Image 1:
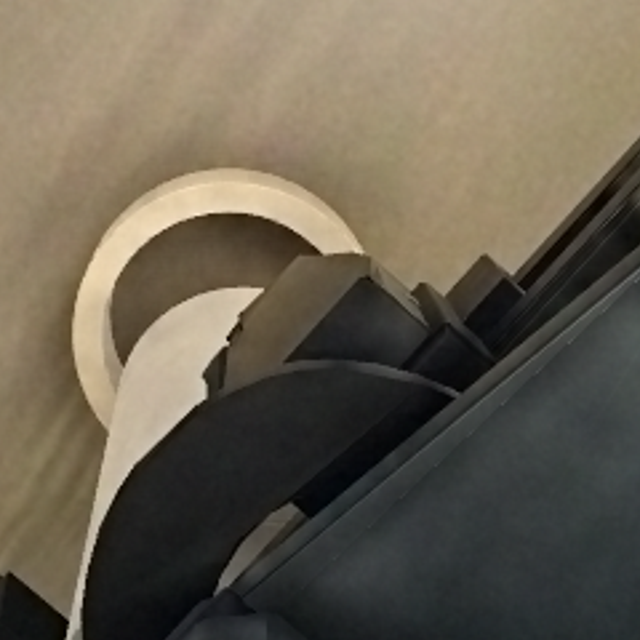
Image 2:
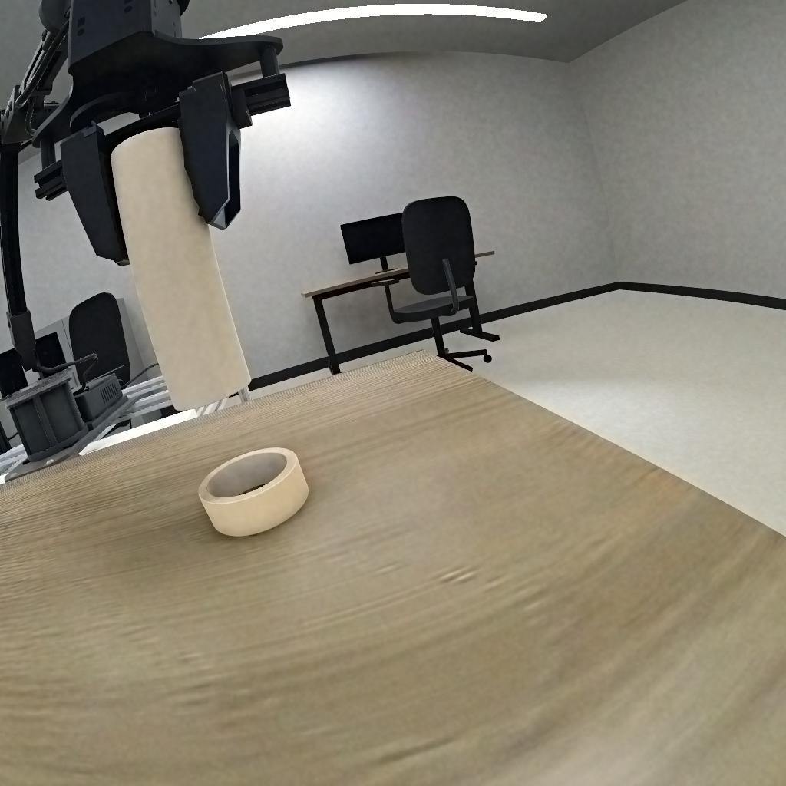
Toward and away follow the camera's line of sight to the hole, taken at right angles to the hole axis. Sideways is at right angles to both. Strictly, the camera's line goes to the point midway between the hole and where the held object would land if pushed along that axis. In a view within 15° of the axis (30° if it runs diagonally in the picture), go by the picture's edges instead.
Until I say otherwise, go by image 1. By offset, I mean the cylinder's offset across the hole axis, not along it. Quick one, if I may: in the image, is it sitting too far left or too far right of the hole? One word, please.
right
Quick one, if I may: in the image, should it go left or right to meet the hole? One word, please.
left
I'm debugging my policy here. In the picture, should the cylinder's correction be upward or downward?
Upward
